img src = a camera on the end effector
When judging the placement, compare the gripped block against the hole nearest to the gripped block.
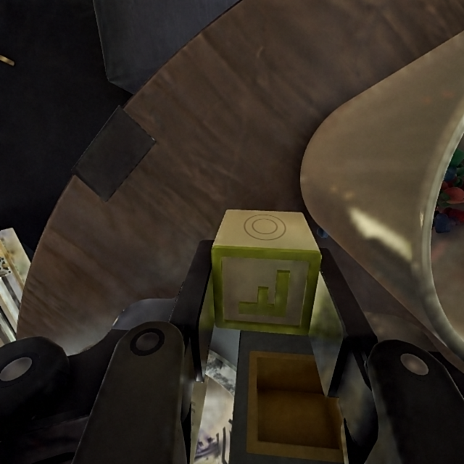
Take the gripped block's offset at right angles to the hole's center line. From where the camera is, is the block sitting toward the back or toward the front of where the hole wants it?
back

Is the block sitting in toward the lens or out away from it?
out

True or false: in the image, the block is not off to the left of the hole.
False

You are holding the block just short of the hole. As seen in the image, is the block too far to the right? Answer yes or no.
No

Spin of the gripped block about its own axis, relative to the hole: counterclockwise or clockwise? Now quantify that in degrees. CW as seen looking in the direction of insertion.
0.8° clockwise

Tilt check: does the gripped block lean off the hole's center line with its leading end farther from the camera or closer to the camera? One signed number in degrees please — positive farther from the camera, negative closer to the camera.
8.1

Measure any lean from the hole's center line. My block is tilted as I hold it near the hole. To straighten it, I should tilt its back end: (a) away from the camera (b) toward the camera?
a

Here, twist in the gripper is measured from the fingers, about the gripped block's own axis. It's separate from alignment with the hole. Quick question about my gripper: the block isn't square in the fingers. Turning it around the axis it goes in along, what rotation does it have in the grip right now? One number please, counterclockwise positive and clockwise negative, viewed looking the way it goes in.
-2.2°

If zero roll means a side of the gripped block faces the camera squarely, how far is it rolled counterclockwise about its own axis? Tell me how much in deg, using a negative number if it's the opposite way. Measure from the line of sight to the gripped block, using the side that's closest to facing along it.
2.7

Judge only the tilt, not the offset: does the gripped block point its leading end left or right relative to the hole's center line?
left
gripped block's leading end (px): [260, 298]
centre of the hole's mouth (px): [298, 395]
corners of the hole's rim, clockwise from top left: [256, 356], [328, 362], [361, 452], [256, 440]
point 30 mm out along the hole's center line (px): [307, 323]
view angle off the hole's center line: 41.0°
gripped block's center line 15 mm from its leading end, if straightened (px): [262, 260]
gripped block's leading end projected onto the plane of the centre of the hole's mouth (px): [257, 366]
